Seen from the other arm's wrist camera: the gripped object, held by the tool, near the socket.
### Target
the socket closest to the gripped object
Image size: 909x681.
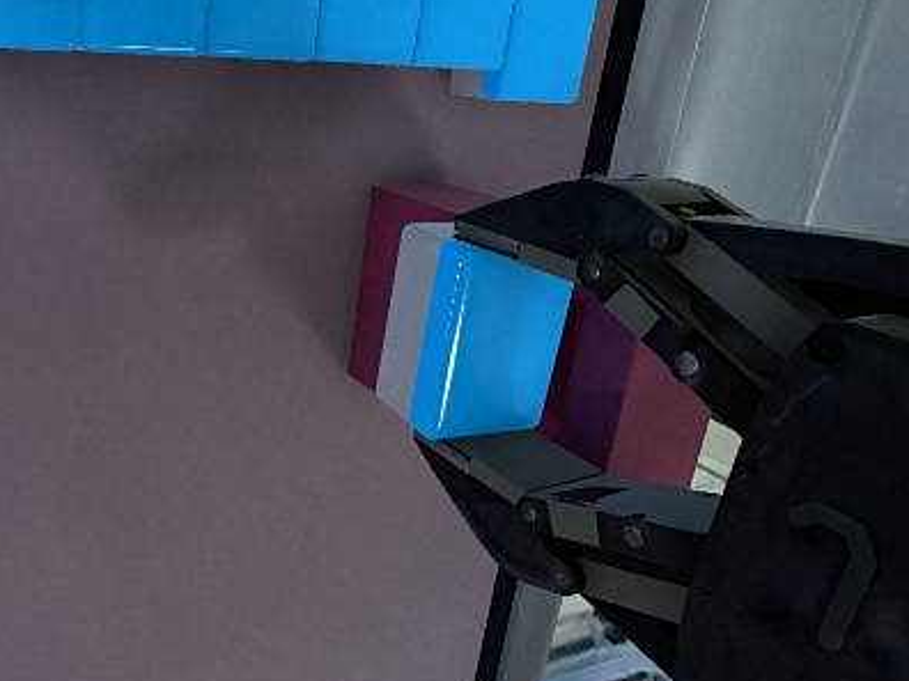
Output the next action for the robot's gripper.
Tilt the gripped object's back end 2 deg down in the image and 3 deg closer to the camera, pivoting on its leading end. Move the gripped object 14 mm down in the image and 12 mm farther from the camera. Then guide it straight in.
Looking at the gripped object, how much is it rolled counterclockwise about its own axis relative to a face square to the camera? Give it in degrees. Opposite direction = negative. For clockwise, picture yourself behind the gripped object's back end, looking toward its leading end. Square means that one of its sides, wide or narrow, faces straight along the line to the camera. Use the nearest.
-24
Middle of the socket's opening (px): (528, 372)
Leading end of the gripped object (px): (527, 323)
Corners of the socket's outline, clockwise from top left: (508, 270), (587, 300), (547, 476), (478, 431)
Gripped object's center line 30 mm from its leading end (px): (434, 329)
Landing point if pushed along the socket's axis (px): (552, 320)
